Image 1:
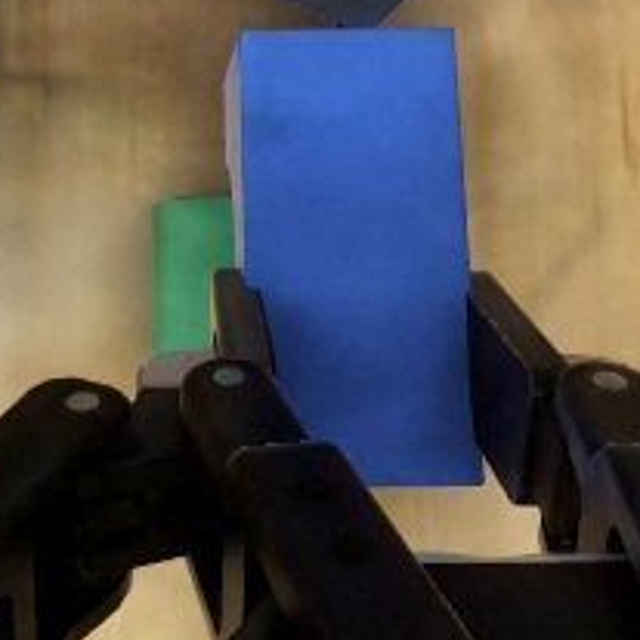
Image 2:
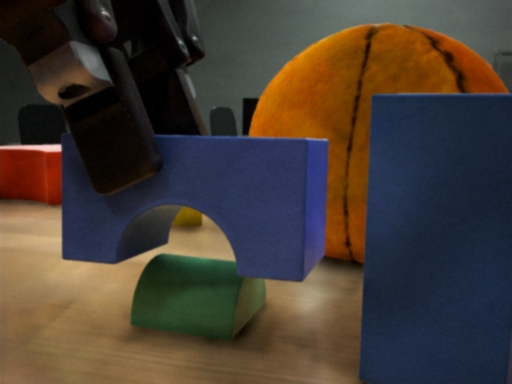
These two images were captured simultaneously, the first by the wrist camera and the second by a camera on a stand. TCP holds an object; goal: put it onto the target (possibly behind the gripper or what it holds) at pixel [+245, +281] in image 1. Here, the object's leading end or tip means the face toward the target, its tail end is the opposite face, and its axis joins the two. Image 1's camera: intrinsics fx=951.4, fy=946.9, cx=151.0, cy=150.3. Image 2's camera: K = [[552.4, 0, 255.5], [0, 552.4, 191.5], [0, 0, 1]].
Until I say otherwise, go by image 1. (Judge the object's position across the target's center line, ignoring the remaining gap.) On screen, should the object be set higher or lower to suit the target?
lower
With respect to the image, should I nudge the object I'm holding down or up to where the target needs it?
down
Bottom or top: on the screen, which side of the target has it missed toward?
top
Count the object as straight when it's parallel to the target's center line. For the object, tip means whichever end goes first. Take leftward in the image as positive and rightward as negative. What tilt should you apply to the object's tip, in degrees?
3.6°
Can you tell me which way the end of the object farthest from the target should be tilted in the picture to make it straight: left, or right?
Right
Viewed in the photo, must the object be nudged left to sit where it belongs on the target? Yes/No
Yes
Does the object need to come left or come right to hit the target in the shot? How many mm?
Left, 14.2 mm
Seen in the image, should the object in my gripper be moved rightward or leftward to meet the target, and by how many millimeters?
Leftward, 14.2 mm
